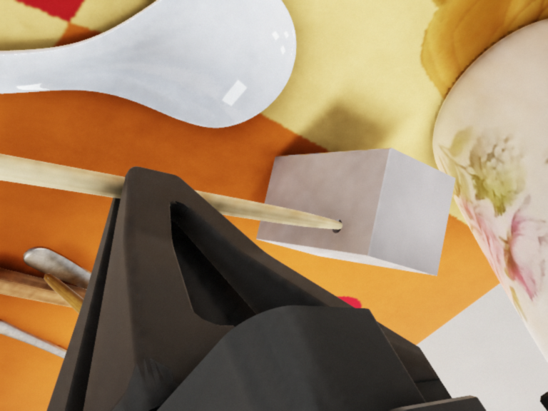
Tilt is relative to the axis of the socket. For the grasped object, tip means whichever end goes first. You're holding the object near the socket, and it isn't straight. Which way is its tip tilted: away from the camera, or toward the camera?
away
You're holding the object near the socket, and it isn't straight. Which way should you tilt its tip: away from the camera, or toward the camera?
toward
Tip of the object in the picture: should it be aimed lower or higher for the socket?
lower
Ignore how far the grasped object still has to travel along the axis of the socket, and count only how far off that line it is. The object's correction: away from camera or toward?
Away from the camera.
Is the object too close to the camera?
Yes.
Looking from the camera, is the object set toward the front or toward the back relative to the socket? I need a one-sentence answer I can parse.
It is set toward the front.
